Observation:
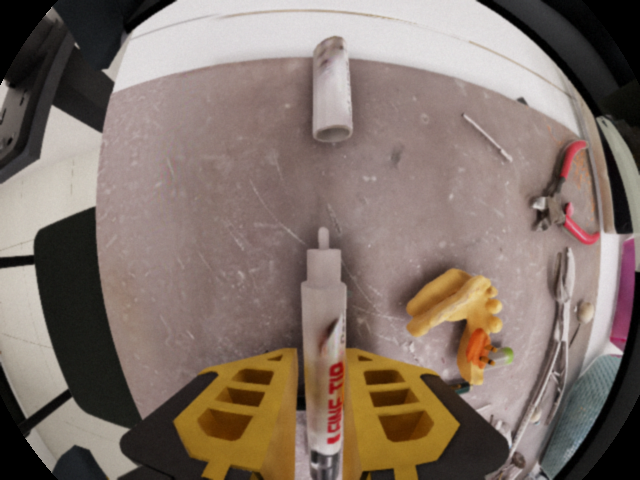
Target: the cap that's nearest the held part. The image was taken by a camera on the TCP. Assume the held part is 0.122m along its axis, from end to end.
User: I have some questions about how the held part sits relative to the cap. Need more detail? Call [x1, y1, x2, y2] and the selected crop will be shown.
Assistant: [170, 90, 470, 390]
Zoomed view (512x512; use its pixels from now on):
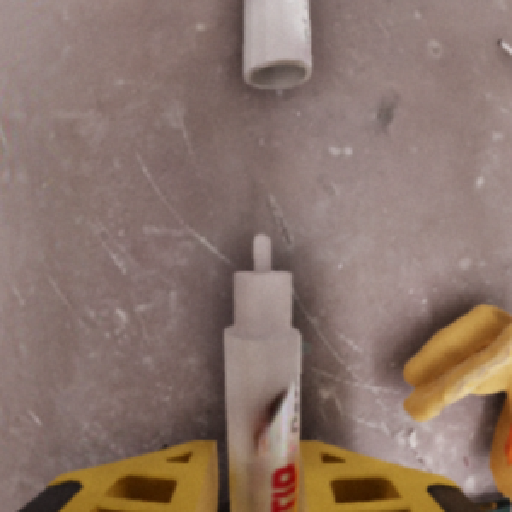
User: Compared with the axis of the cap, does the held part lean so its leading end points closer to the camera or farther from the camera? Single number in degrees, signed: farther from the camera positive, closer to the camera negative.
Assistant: -1
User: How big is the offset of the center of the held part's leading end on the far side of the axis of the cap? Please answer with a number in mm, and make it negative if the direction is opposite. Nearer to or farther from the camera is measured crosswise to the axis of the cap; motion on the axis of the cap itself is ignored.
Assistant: -7
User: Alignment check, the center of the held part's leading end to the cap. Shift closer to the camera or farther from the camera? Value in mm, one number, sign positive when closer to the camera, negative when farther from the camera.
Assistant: -7
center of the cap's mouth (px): (277, 75)
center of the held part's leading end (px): (261, 233)
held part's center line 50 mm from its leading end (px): (263, 469)
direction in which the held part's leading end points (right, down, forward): [-0.01, -1.00, -0.03]
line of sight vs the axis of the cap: 67 degrees
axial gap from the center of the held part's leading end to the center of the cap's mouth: 35 mm
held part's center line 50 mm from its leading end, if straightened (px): (260, 470)
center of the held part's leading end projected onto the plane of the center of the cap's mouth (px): (261, 61)
